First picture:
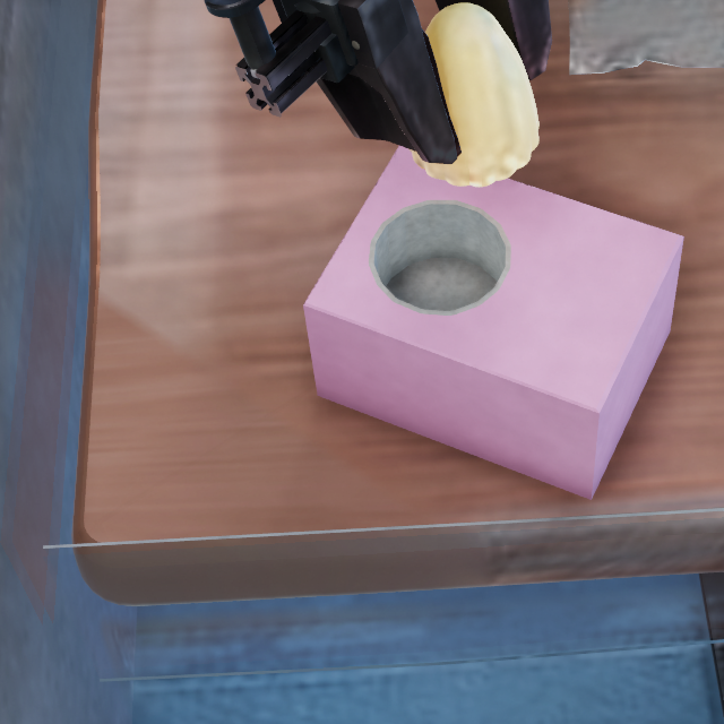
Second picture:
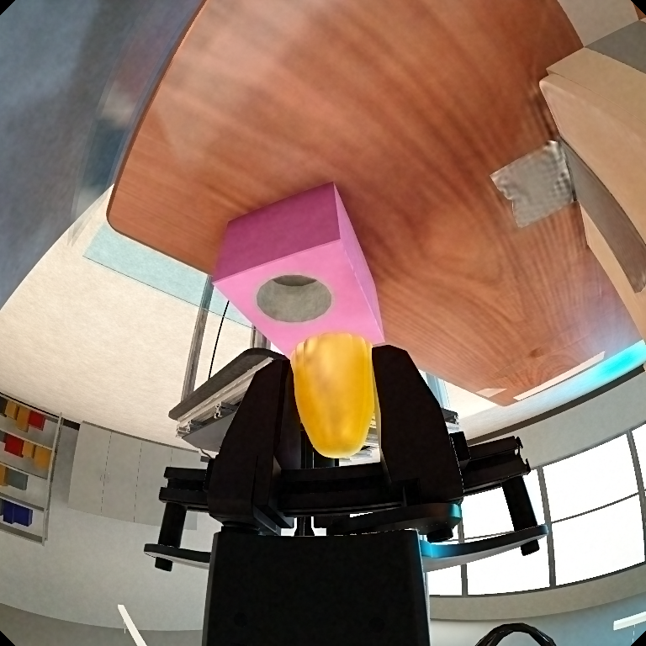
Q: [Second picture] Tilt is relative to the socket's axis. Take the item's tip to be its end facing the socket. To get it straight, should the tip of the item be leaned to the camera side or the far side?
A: Lean it 5° to the camera side.

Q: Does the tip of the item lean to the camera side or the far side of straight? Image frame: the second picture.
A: It leans to the far side, by 5°.

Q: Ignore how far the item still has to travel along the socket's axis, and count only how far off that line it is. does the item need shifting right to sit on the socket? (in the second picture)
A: no

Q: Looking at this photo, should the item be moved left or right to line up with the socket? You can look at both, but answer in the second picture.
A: It should be moved left.

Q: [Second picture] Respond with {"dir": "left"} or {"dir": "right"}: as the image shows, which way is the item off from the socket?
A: {"dir": "right"}

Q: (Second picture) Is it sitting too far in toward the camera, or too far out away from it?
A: Too far in toward the camera

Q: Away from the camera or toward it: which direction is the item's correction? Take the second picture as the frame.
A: Away from the camera.
